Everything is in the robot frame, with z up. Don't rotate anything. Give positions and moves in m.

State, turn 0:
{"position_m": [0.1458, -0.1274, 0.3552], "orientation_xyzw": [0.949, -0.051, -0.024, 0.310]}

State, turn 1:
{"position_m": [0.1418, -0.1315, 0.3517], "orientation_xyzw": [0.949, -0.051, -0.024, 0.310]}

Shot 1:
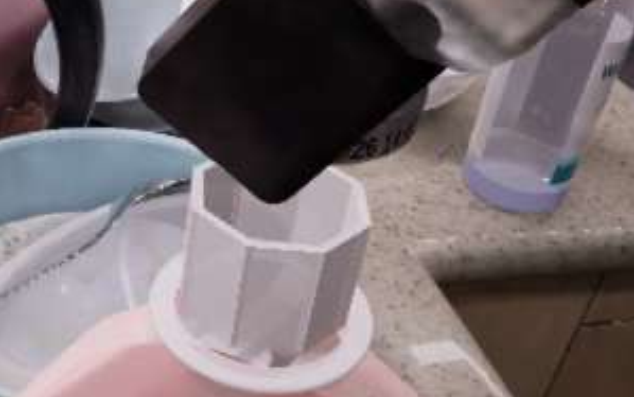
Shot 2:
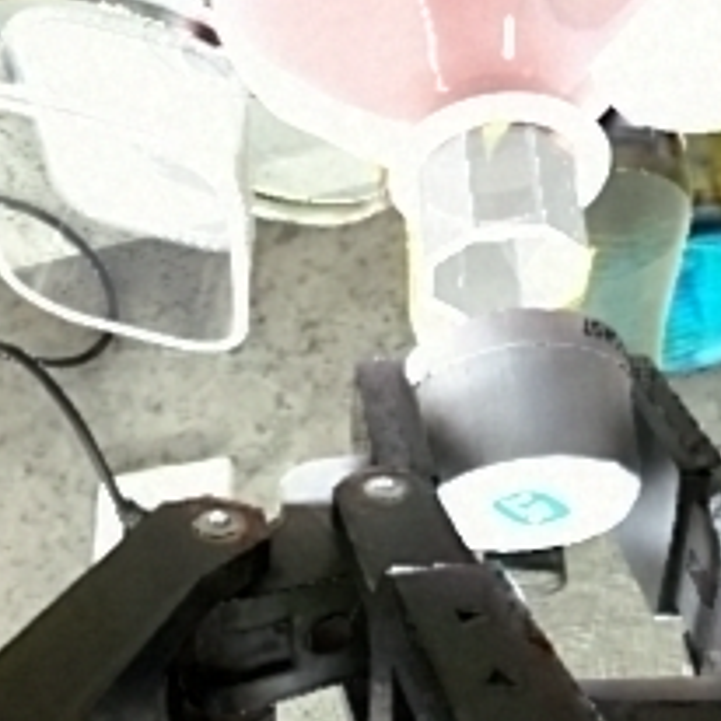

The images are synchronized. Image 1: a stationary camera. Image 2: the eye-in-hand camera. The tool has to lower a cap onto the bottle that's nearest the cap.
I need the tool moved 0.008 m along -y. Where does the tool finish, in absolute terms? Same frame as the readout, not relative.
[0.1418, -0.1395, 0.3517]

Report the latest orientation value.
[0.949, -0.051, -0.024, 0.310]

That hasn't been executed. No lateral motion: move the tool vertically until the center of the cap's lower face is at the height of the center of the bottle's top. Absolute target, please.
[0.1418, -0.1315, 0.3367]

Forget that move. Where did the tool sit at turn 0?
[0.1458, -0.1274, 0.3552]

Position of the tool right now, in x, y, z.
[0.1418, -0.1315, 0.3517]
